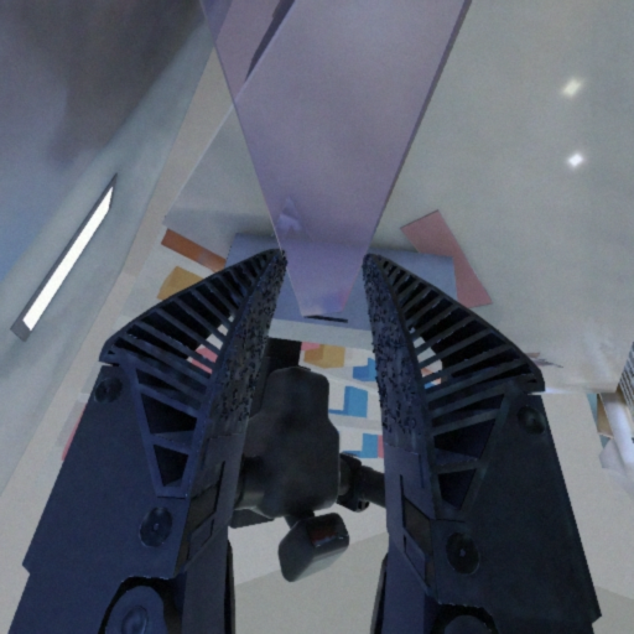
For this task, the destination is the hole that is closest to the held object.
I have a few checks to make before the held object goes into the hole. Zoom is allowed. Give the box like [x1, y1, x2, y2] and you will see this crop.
[210, 190, 410, 390]
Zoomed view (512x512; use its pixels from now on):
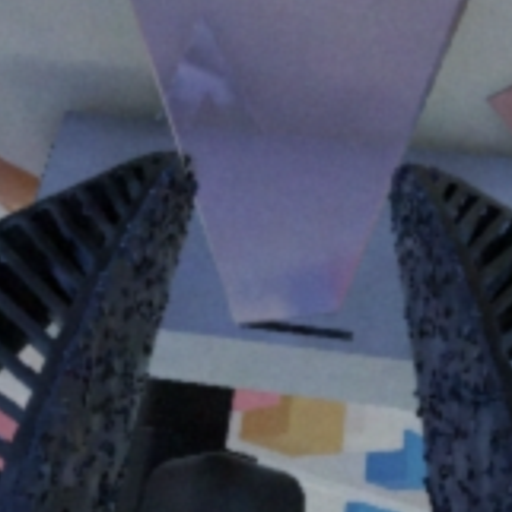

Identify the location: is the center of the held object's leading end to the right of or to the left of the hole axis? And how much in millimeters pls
Left, 3 mm

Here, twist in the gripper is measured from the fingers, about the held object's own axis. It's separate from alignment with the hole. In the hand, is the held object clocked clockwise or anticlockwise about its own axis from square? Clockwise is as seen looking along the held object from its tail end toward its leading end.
Anticlockwise

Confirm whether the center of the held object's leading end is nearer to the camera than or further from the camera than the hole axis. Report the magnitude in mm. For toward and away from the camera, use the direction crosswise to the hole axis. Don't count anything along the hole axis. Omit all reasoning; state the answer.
Nearer, 2 mm

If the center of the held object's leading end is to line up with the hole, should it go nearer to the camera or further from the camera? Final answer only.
Further

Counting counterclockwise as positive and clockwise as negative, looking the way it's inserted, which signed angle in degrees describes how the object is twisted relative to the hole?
15°

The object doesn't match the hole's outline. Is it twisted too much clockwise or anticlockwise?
anticlockwise

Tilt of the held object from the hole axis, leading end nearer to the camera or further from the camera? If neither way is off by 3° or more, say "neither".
Further
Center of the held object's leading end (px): (286,317)
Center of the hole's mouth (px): (295,329)
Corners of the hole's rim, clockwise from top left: (247,319), (344,331), (343,339), (246,327)
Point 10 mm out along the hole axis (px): (296,315)
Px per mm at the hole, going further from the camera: 3.1
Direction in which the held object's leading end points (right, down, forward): [0.01, 0.21, 0.98]
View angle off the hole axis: 23°
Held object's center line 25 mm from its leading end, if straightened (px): (288,275)
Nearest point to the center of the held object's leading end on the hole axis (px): (296,313)
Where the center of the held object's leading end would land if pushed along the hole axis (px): (285,333)
